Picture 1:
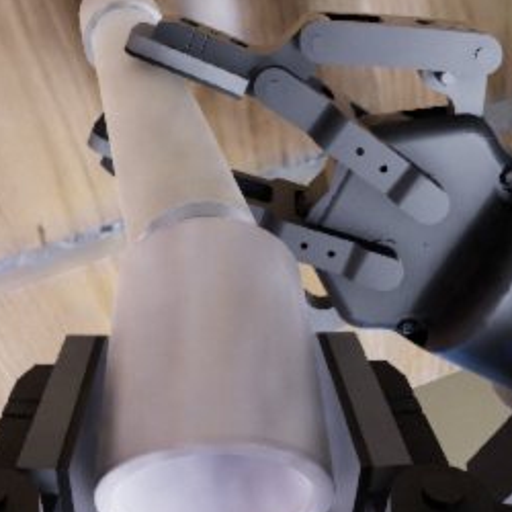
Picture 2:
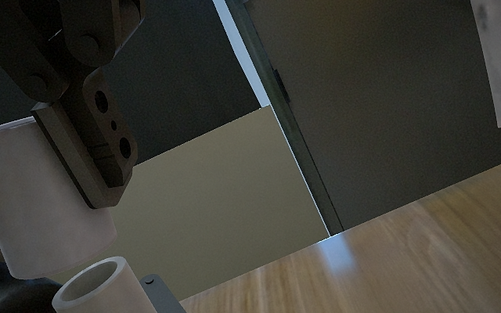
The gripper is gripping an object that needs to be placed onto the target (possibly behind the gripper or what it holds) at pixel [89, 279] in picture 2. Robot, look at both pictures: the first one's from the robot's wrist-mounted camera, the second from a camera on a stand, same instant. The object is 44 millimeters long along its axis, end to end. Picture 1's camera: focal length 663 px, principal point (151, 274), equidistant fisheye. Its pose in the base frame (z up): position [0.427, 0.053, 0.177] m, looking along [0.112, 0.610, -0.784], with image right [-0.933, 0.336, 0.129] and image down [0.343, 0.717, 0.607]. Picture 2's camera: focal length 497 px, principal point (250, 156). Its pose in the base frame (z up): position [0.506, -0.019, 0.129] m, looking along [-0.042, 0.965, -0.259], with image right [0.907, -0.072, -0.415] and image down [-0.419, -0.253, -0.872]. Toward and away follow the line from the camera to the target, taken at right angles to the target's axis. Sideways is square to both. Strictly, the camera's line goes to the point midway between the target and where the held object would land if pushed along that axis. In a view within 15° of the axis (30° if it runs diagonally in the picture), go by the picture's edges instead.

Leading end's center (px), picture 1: (209, 288)
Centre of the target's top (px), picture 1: (198, 259)
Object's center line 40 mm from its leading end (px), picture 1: (214, 483)
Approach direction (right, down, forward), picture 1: [-0.13, -0.61, 0.78]
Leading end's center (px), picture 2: (65, 252)
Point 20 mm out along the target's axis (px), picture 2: (58, 230)
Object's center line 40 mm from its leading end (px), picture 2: (22, 134)
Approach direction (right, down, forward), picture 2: [0.42, 0.87, 0.26]
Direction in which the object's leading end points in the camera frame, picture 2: [0.24, 0.94, 0.24]
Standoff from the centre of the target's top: 0.0129 m
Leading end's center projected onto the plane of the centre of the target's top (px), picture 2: (85, 284)
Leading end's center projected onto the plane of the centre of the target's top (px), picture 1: (196, 248)
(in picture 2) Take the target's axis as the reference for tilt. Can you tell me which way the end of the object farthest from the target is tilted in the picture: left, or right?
Right
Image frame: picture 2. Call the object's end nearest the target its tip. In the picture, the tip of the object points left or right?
left
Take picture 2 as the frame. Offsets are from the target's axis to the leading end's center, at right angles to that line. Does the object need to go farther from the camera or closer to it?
Farther from the camera, by 2.4 mm.
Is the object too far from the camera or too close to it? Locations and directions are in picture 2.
Too close to the camera, by 2.4 mm.
